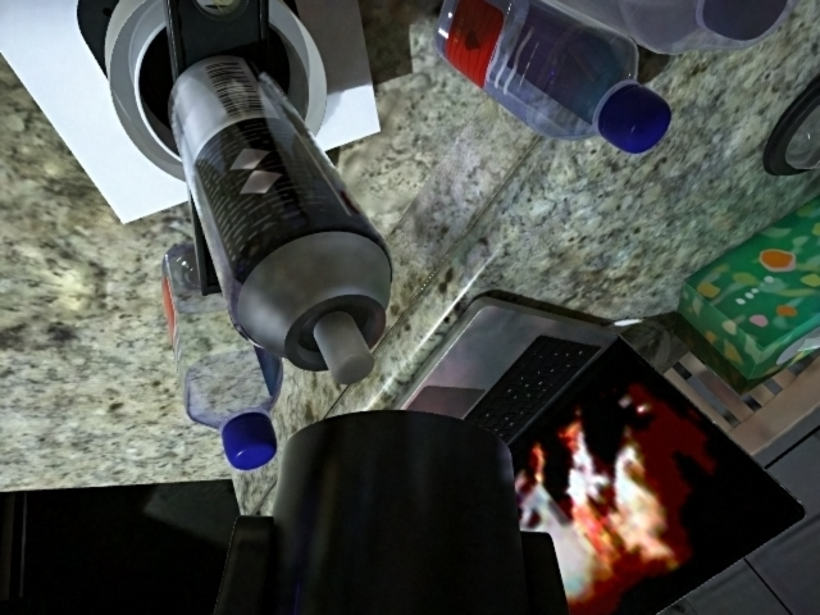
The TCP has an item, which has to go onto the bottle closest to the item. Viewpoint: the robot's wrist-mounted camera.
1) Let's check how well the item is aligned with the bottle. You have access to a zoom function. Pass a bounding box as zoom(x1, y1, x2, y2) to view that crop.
zoom(170, 225, 560, 615)
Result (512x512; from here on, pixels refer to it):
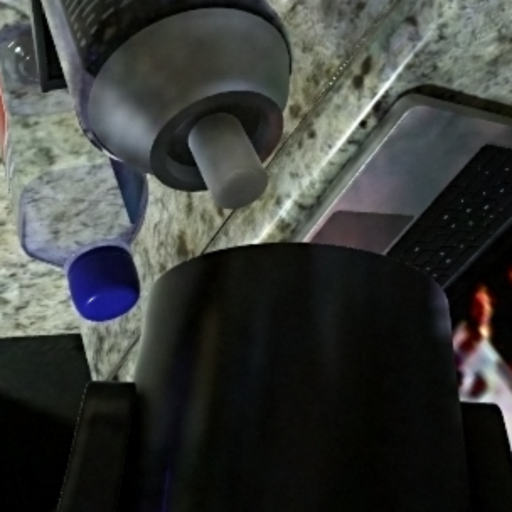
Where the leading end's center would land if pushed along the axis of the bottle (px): (240, 192)

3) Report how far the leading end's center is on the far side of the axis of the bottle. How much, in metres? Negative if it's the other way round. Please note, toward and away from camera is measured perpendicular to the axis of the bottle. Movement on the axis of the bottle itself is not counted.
-0.0004
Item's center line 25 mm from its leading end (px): (293, 473)
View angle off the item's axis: 67°

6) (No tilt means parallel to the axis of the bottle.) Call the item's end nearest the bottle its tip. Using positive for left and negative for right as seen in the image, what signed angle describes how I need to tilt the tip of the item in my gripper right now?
26°

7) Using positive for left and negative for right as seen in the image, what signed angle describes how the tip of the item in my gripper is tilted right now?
-26°
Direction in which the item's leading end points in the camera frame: [0.01, -0.77, 0.64]
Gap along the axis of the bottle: 0.0283 m
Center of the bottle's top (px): (242, 192)
